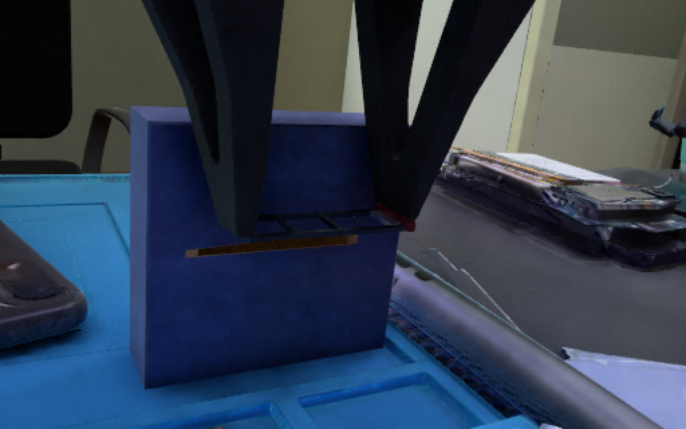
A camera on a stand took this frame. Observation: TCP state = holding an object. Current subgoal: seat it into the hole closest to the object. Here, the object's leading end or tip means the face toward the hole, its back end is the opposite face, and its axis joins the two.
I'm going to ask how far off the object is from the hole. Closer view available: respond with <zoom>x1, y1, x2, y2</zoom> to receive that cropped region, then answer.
<zoom>100, 50, 420, 370</zoom>
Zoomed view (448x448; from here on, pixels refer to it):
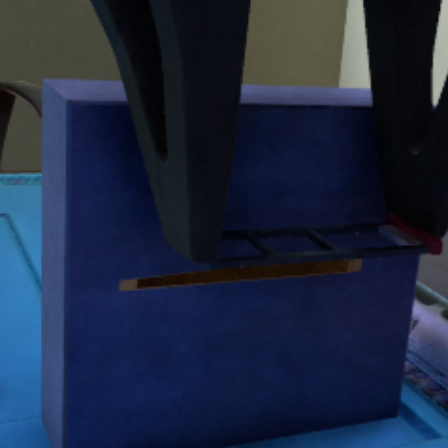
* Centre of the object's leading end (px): (293, 224)
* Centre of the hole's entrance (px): (249, 270)
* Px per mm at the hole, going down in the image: 5.0
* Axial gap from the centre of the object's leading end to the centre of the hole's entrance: 10.7 mm
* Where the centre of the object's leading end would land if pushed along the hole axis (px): (269, 207)
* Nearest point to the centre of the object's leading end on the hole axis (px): (272, 291)
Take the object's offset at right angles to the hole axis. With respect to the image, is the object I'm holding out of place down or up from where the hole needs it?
up
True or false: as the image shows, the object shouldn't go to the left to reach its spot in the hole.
False
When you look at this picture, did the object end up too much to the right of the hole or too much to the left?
right
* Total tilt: 0 degrees
